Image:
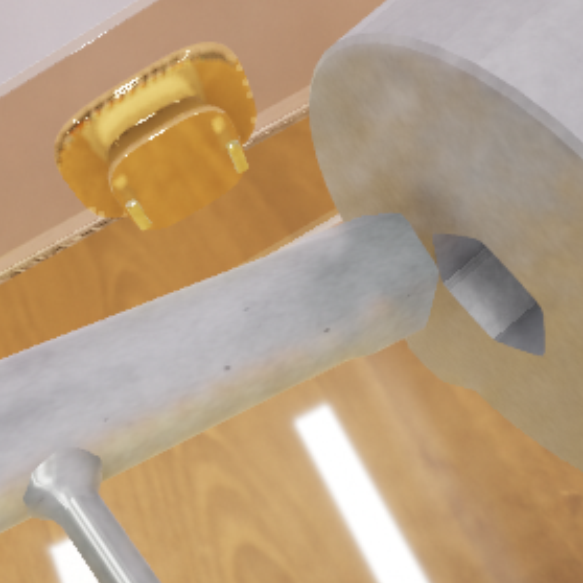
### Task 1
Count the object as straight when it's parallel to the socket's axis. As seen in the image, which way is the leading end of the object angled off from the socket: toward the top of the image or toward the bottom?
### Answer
bottom
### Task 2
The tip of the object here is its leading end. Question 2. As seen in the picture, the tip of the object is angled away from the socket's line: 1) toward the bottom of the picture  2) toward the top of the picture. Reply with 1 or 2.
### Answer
1
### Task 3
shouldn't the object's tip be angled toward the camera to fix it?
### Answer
yes
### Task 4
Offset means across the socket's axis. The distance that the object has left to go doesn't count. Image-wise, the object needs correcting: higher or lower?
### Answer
Lower
